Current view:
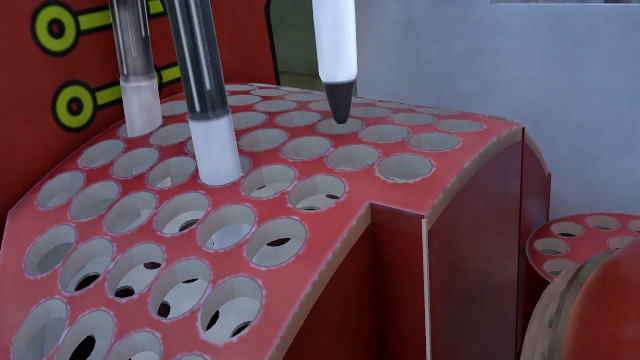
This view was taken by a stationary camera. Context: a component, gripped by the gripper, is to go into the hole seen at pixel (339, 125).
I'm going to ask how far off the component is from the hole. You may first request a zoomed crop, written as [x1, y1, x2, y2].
[240, 0, 440, 200]
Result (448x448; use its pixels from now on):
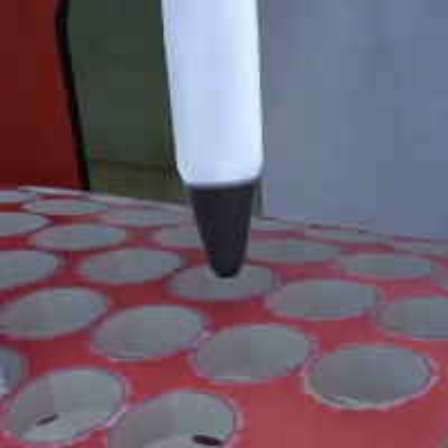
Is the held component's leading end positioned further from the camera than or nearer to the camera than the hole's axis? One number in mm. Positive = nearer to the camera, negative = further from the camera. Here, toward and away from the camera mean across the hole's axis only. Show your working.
Bottom at (227, 275), hole at (222, 281)
Gap along the axis ≈ 2.9 mm
Pushed straight in, it lands at (228, 298)
Its miss has a component of 17.2 px nearer to the camera
Scale that way ≈ 2.67 px/mm
Offset = 17.2 / 2.67 = 6.4 mm
Final answer: 6.4
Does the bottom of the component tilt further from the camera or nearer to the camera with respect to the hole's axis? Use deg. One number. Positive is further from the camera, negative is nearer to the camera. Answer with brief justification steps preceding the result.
If it were straight, the component would be seen about 71° from end-on
It's seen about 78° from end-on
Its top leans 78 - 71 = 7° further from the camera, so its bottom points nearer to the camera
Final answer: -7
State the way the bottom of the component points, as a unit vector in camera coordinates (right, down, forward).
[0.08, 0.95, 0.30]
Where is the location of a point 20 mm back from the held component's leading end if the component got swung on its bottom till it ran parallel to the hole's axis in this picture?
(216, 111)
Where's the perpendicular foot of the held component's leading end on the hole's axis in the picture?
(221, 259)
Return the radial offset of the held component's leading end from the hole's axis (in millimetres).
6.5
